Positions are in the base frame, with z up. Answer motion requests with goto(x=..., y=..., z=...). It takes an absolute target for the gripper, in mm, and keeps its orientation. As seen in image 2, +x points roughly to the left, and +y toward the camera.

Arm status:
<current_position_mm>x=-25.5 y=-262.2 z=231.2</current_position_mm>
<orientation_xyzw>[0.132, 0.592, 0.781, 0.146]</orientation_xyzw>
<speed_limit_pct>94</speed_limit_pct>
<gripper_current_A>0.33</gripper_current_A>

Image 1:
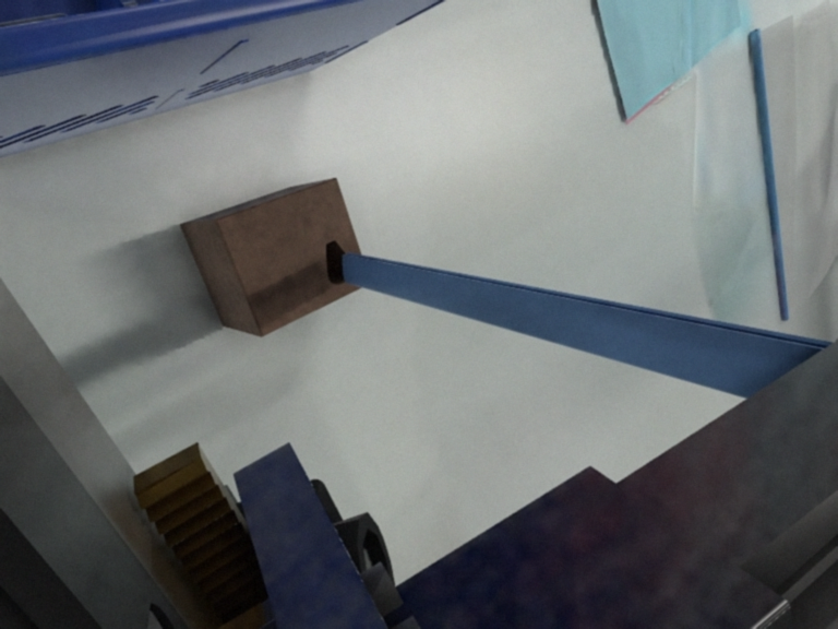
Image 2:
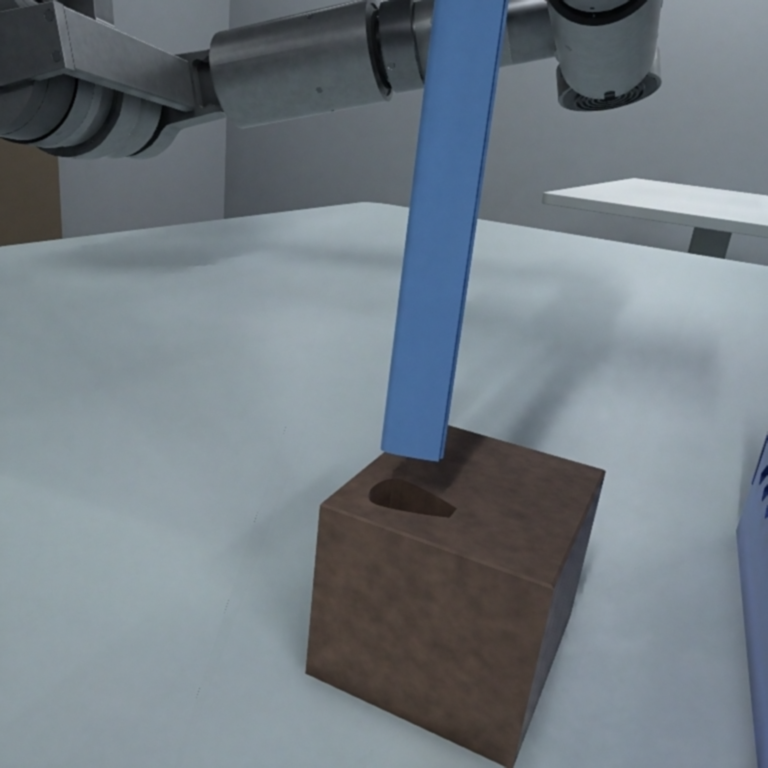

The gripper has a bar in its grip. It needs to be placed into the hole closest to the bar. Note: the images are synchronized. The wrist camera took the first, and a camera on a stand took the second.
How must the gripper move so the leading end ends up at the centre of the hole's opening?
goto(x=-26.8, y=-260.4, z=221.5)
